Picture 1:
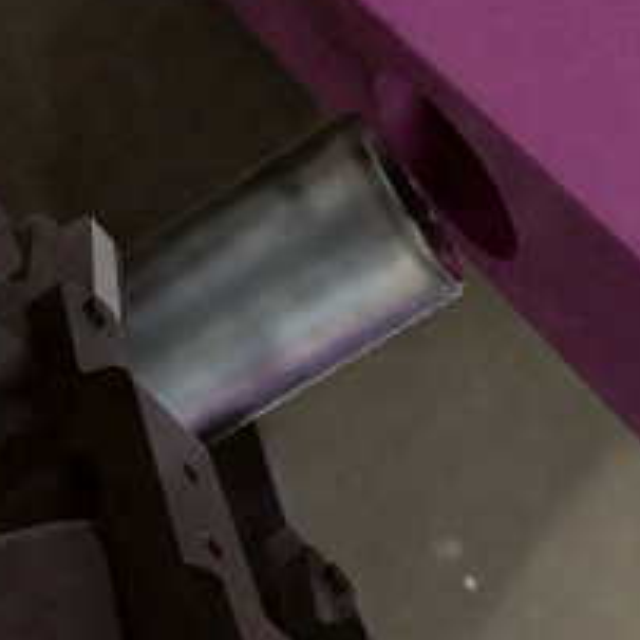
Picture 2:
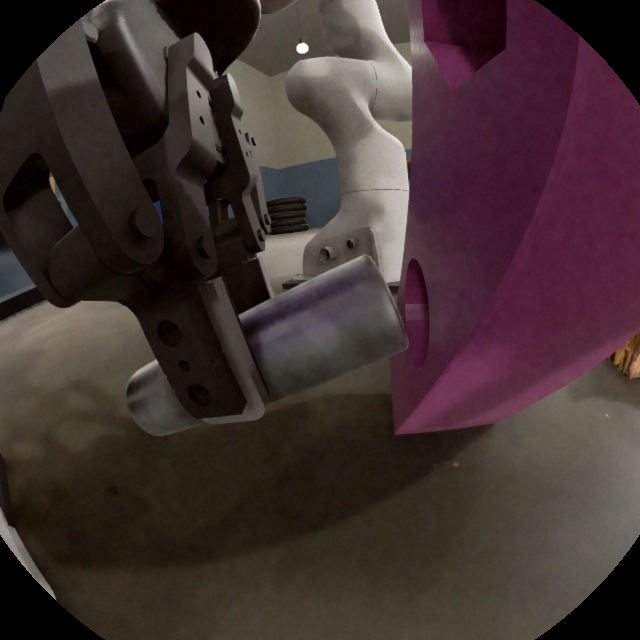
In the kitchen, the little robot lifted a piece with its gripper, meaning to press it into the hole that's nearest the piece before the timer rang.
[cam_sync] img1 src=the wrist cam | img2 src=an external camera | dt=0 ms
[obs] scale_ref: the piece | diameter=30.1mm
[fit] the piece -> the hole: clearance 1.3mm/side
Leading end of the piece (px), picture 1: x=409, y=196
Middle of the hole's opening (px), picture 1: x=443, y=168
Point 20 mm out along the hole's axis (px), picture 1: x=332, y=248
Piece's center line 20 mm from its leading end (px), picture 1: x=291, y=270
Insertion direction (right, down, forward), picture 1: [0.80, -0.57, 0.17]
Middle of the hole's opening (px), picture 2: x=414, y=314
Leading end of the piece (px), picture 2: x=389, y=300
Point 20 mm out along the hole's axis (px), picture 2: x=347, y=317
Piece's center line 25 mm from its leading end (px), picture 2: x=312, y=334
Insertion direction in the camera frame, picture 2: [0.99, -0.05, -0.15]
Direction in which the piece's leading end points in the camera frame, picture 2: [0.90, -0.40, -0.18]
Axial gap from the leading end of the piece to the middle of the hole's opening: 7.6 mm
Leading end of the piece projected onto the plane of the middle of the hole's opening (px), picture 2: x=414, y=299
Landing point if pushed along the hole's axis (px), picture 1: x=451, y=165
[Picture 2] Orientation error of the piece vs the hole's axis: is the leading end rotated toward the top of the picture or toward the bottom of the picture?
Up
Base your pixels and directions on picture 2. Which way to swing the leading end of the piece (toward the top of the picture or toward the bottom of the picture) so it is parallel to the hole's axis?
Down
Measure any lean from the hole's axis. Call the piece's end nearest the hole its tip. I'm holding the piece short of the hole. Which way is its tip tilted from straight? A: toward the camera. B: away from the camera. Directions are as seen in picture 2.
A
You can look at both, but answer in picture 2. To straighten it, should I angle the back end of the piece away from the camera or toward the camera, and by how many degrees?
Toward the camera, 2.3 degrees
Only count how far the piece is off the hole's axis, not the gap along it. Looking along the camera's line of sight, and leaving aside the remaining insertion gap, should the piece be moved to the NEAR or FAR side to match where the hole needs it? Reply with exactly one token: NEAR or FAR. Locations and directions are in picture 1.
FAR
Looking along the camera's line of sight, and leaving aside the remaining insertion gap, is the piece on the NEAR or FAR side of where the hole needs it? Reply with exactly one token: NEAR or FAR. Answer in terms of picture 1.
NEAR
